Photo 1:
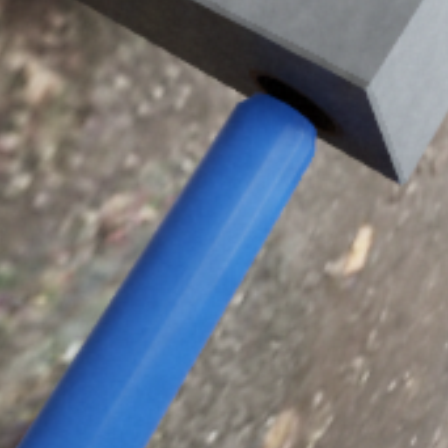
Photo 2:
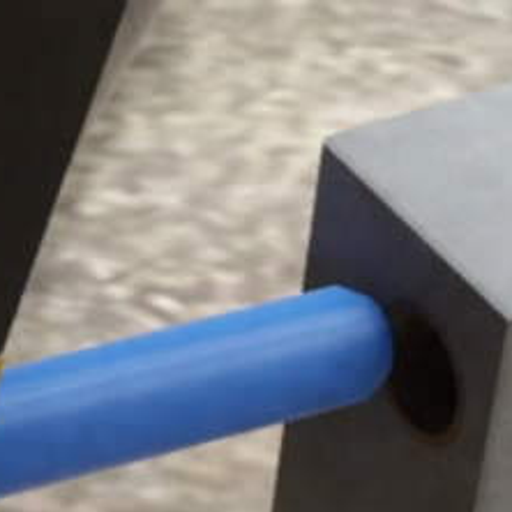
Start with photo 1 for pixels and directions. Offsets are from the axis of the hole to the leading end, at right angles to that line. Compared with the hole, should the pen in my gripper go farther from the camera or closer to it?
It should go farther from the camera.
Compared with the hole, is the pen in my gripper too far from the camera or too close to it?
It's too close to the camera.
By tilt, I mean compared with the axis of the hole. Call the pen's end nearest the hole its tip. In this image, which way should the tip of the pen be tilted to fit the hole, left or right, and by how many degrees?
Right, 2 degrees
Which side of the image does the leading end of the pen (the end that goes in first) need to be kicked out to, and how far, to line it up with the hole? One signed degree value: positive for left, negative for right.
-2°
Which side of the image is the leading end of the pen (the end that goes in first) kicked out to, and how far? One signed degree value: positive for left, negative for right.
2°
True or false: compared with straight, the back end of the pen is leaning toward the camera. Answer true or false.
true
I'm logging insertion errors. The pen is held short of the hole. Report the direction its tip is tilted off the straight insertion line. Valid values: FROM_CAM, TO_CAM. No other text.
FROM_CAM
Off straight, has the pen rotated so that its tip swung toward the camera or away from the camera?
Away from the camera
